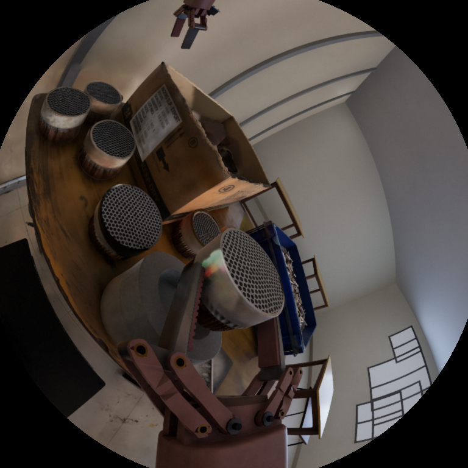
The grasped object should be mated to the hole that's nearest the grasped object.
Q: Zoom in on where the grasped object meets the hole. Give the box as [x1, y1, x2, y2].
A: [110, 250, 260, 400]
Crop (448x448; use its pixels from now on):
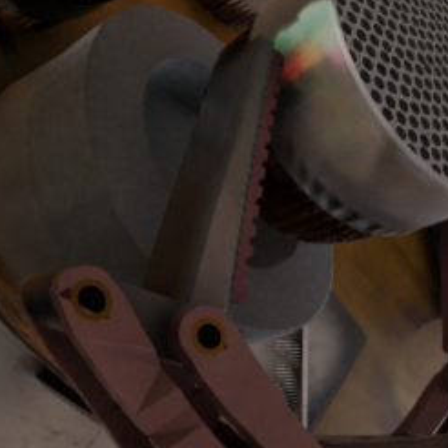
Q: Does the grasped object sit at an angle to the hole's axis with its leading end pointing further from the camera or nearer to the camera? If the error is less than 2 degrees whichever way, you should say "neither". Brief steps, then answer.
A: If it were straight, the grasped object would be seen about 68° from end-on
It's seen about 48° from end-on
Its rear end leans 68 - 48 = 20° nearer to the camera, so its leading end points further from the camera
So: further
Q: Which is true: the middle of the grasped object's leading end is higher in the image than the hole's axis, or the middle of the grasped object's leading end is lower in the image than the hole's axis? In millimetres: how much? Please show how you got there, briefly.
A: Leading end at (300, 134), hole at (230, 158)
Gap along the axis ≈ 28.4 mm
Pushed straight in, it lands at (235, 170)
Its miss has a component of 12.3 px toward the bottom of the picture
Scale that way ≈ 2.88 px/mm
Offset = 12.3 / 2.88 = 4.3 mm
So: lower, 4.3 mm
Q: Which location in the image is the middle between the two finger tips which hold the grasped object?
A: (375, 98)
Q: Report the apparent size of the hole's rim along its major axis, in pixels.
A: 235 px
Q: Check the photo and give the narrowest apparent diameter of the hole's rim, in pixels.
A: 118 px
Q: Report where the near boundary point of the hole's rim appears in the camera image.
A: (166, 190)
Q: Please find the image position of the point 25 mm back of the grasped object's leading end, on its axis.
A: (354, 104)
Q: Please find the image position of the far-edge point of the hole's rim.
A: (273, 136)
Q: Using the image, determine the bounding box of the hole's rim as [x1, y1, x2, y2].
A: [143, 57, 300, 268]
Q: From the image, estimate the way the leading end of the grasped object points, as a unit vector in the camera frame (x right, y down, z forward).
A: [-0.72, 0.56, 0.41]
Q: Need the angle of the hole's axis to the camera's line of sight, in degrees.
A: 60 degrees
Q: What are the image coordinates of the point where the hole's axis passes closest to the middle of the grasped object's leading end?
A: (295, 123)
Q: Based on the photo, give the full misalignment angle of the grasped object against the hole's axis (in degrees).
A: 20 degrees
